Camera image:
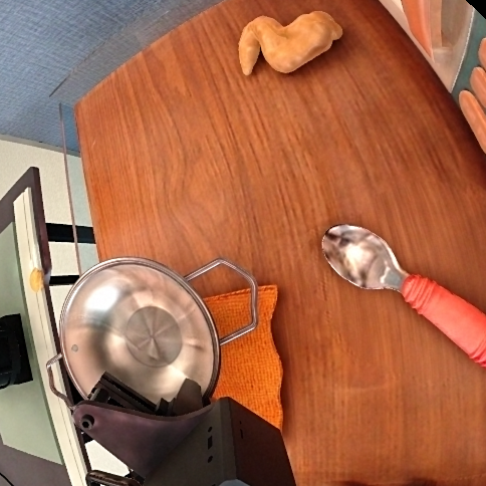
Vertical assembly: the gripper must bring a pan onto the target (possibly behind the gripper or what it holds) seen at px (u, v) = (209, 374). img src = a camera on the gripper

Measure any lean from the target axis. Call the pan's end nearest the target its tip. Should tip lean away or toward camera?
toward
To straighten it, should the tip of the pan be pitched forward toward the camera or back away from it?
The tip should be pitched forward toward the camera.
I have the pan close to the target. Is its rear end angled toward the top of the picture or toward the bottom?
Bottom
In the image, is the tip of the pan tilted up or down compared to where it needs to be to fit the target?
up
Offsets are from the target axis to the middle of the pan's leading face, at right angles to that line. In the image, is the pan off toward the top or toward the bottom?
Top
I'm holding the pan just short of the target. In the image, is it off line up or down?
up
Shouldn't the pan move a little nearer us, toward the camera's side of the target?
Yes
